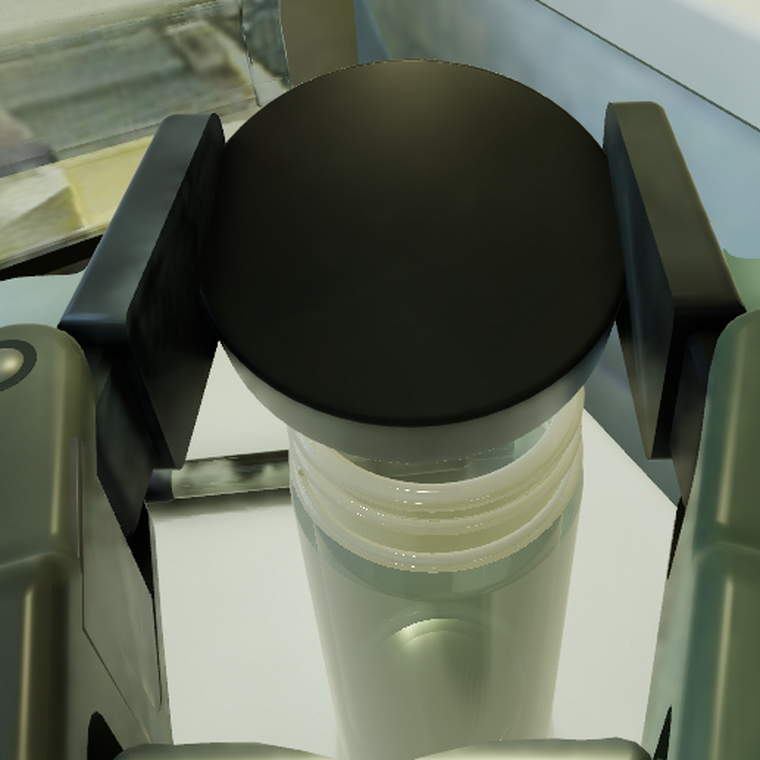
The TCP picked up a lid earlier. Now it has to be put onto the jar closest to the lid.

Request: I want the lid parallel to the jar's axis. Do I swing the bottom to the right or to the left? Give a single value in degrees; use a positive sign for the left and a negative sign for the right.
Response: 0
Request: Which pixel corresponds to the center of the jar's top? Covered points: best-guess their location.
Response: [433, 374]
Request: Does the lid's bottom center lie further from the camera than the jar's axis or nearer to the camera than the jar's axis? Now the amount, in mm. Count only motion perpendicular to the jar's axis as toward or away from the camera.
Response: Nearer, 3 mm
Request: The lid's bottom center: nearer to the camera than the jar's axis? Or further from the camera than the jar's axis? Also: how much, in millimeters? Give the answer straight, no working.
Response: Nearer, 3 mm
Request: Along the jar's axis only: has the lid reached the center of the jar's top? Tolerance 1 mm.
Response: No
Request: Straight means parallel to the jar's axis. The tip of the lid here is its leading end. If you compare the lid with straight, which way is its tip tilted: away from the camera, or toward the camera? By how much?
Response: Away from the camera, 20 degrees
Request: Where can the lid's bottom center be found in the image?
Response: [414, 271]
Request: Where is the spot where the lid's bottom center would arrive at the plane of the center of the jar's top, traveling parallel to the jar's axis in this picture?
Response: [420, 388]
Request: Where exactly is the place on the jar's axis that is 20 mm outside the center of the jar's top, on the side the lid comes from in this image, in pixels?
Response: [429, 270]
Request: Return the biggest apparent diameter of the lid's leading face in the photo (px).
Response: 402 px
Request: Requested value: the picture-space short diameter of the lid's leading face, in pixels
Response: 342 px
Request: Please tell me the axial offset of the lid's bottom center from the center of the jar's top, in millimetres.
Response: 22 mm
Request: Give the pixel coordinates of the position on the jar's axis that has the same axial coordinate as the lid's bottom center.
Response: [428, 258]
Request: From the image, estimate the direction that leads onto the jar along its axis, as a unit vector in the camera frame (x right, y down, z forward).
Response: [0.03, 0.79, 0.61]
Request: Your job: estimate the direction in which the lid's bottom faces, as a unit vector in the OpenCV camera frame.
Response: [0.01, 0.54, 0.84]
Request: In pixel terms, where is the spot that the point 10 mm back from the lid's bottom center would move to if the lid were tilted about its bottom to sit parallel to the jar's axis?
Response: [410, 208]
